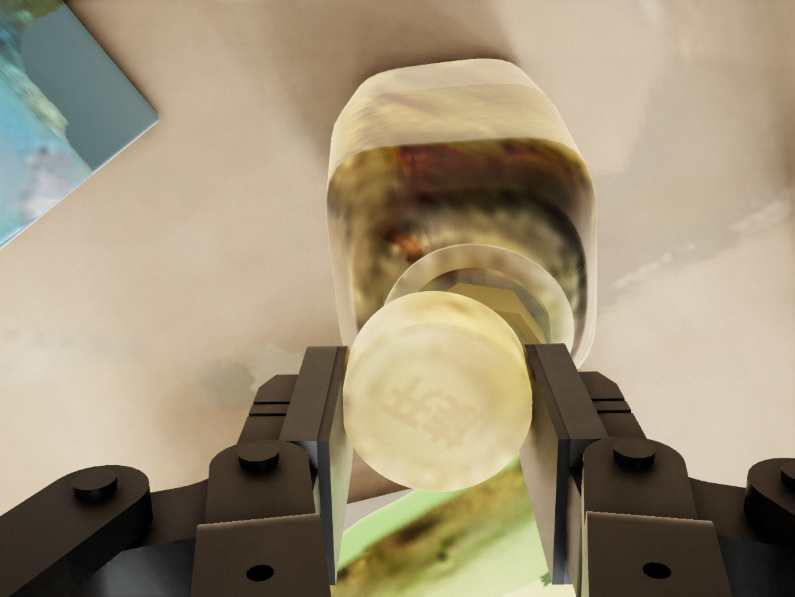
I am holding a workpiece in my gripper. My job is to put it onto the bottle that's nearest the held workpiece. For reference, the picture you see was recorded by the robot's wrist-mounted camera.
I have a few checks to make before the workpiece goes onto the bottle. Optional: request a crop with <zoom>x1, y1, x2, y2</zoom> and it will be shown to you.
<zoom>250, 190, 620, 560</zoom>
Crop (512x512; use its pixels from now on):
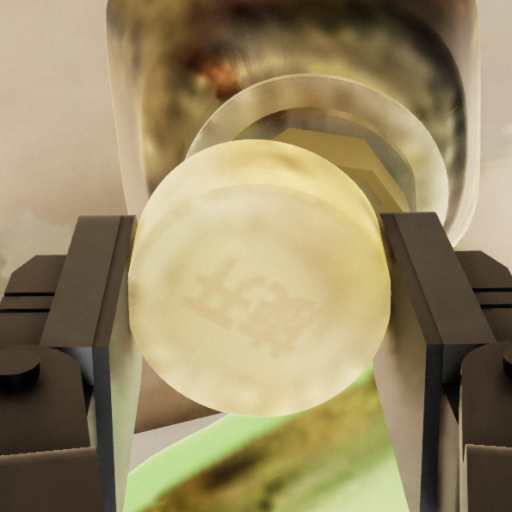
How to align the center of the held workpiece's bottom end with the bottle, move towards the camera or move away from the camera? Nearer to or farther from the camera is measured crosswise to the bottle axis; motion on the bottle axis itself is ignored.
away
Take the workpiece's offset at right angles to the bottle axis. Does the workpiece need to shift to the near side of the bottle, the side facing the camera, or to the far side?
far
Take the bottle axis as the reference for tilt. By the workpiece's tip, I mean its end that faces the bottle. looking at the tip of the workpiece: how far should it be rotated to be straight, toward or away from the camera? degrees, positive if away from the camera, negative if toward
-4°
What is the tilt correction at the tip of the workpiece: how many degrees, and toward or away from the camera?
4° toward the camera
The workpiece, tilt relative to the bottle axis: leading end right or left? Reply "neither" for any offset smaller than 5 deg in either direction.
neither
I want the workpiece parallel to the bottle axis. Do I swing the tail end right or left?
left
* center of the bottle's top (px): (315, 251)
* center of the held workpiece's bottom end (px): (257, 252)
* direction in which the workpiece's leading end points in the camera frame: [-0.01, -0.31, 0.95]
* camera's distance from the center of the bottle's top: 15.9 cm
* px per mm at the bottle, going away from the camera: 7.3
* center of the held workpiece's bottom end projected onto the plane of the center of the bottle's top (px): (256, 244)
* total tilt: 4 deg
